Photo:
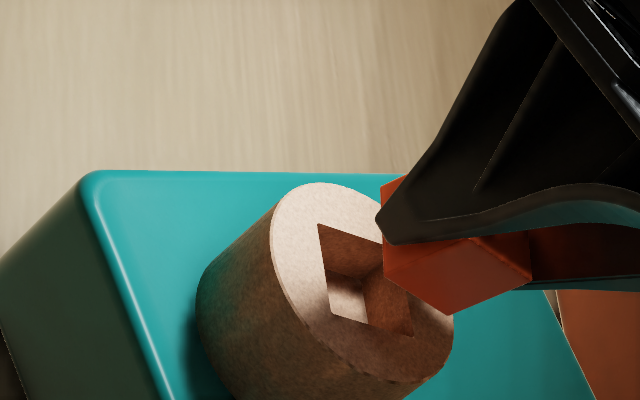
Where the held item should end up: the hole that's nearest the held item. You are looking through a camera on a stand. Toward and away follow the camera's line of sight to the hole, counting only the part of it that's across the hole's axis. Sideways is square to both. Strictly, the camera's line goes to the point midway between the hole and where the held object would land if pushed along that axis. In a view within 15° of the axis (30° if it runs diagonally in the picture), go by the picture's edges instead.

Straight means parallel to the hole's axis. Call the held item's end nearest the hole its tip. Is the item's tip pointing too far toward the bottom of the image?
No
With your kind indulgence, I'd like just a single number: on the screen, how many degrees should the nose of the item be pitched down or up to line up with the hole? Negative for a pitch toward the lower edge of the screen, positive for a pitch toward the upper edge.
-13°
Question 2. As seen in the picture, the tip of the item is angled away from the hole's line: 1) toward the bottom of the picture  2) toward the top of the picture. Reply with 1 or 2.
2
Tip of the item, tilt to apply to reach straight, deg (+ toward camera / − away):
-5°
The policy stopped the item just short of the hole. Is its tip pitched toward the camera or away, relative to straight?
Its tip is pitched toward the camera.
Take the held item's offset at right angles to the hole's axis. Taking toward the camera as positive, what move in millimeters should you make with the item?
5 mm
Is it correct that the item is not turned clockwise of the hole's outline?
No
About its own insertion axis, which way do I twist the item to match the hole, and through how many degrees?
Counterclockwise, through 3 degrees.
